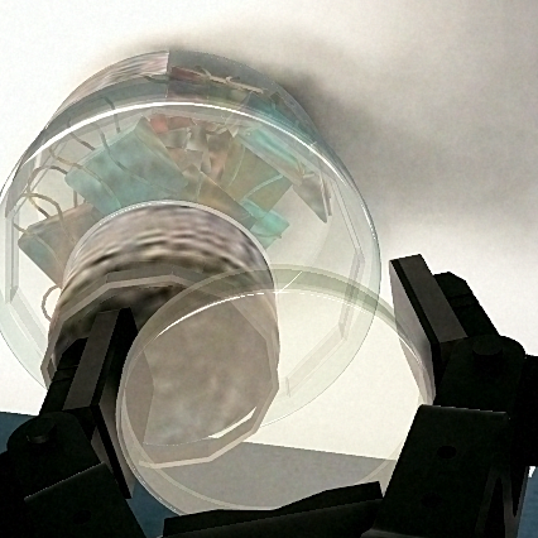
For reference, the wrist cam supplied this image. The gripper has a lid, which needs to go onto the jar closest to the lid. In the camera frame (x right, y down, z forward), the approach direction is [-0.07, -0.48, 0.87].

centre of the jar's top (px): (162, 378)
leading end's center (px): (274, 398)
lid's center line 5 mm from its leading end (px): (275, 414)
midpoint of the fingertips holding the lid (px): (267, 324)
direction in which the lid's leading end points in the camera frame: [-0.07, -0.49, 0.87]
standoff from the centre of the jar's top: 22.6 mm
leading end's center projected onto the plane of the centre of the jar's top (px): (269, 335)

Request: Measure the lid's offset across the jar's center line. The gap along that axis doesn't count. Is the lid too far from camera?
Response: No

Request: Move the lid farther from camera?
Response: Yes

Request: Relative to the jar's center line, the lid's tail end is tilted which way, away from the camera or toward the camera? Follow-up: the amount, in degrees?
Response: 0°

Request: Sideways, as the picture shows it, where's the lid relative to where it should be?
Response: Too far right

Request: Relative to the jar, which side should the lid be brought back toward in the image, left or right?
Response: Left
